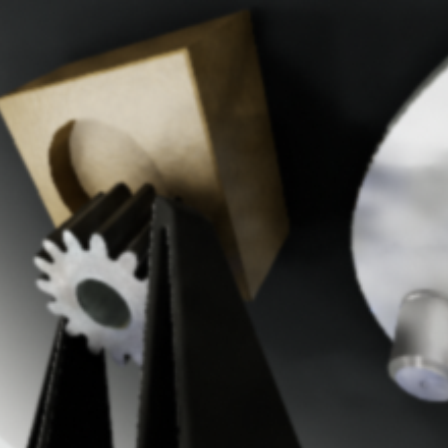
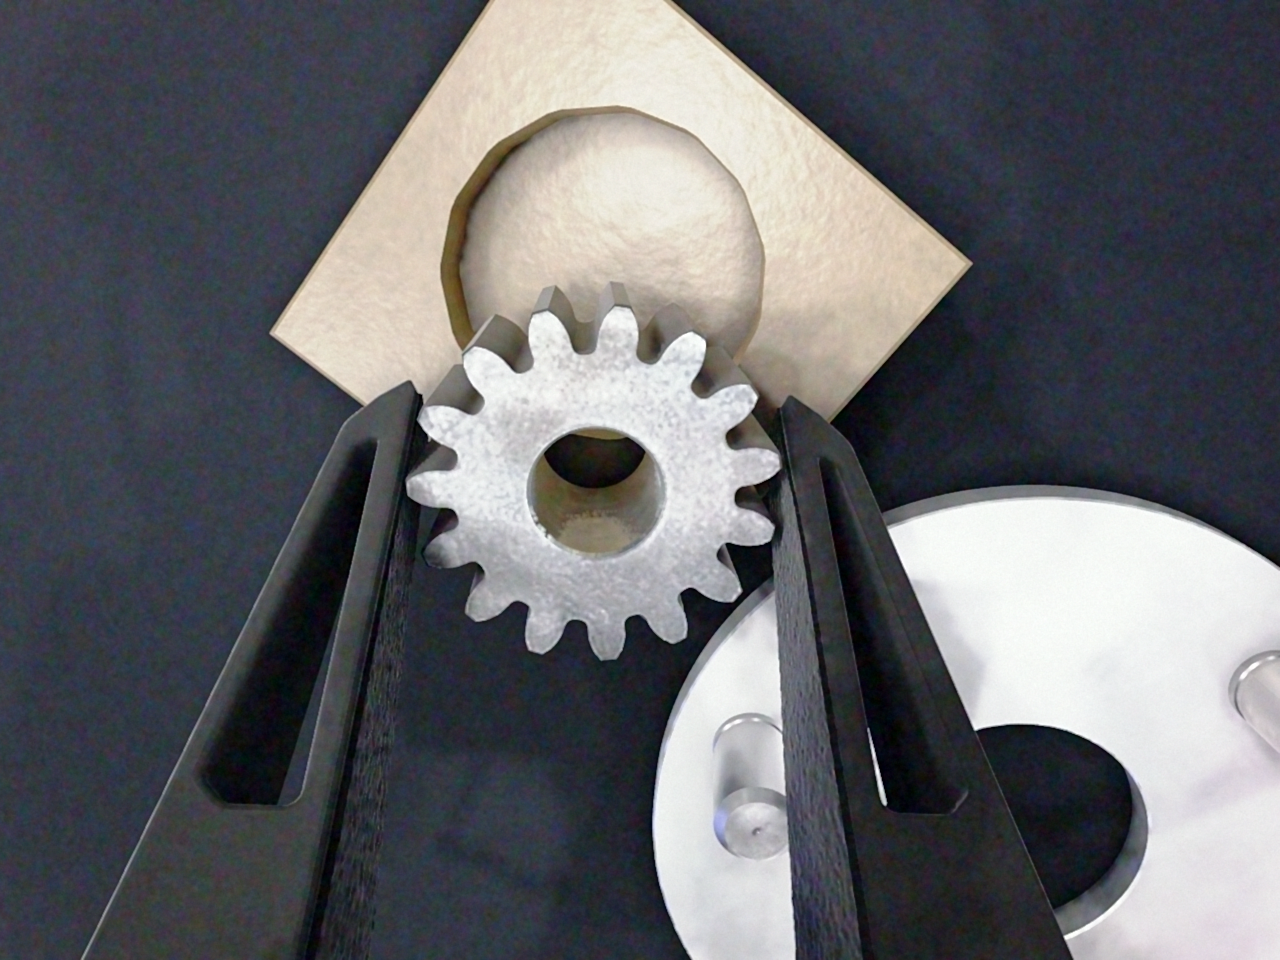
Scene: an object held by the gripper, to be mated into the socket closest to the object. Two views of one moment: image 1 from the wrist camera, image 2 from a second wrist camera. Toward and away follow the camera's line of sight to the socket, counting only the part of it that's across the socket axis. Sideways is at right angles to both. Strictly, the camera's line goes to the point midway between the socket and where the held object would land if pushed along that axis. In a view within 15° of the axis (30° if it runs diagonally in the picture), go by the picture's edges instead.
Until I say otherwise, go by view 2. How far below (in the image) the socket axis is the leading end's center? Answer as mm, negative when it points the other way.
21

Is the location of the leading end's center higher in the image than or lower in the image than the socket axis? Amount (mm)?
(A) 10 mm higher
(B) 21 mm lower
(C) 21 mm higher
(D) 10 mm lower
B

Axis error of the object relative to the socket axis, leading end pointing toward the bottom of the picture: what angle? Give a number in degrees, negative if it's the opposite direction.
-1

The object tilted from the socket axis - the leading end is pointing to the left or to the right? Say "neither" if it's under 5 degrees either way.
Left

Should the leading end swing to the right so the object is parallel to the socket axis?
Yes

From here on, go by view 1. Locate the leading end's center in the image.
(148, 247)

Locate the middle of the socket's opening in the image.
(105, 189)

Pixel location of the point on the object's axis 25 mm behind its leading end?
(102, 305)

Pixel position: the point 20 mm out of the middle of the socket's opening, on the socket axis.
(61, 227)

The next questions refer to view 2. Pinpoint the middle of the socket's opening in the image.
(601, 280)

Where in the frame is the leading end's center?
(594, 436)

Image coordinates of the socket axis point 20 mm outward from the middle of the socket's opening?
(582, 293)

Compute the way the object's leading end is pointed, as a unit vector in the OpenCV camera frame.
[-0.05, -0.30, 0.95]

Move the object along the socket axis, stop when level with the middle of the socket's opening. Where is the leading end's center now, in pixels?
(598, 429)

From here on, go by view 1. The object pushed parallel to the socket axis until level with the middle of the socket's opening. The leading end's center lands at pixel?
(156, 238)
